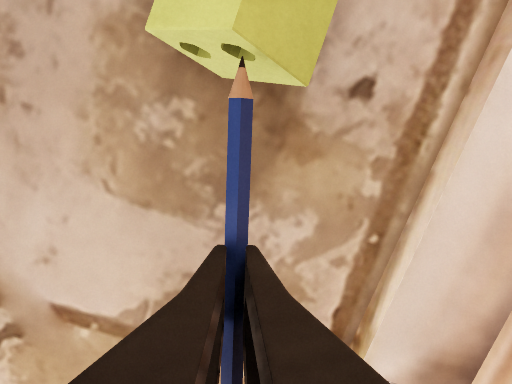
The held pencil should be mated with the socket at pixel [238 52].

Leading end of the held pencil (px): (242, 56)
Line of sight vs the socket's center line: 74 degrees
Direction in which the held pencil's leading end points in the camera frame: [0.04, -0.99, -0.14]
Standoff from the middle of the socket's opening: 2.6 mm
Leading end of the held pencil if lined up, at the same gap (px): (235, 61)
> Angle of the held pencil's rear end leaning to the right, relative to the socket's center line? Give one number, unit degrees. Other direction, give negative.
18
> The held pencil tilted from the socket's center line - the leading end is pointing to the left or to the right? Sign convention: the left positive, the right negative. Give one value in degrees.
18
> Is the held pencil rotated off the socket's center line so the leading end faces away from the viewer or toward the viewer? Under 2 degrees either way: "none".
Toward
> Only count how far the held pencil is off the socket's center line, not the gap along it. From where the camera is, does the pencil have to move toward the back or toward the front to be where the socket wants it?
back
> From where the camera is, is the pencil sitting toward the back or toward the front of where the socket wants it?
front
